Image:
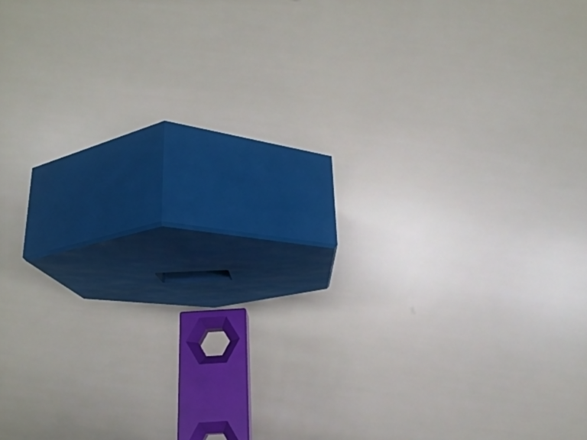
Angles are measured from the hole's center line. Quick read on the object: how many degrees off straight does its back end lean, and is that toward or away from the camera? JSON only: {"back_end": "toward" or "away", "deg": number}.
{"back_end": "toward", "deg": 4}
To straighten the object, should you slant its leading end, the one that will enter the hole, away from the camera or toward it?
toward
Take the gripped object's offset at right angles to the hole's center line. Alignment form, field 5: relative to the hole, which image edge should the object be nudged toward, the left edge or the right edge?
Left edge
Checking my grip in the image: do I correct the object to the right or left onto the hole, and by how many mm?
Left, 3.9 mm
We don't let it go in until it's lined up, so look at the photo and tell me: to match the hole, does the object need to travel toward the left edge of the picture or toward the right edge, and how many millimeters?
Toward the left edge, 3.9 mm
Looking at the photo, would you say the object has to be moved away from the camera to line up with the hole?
Yes
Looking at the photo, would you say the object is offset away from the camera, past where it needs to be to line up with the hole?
No
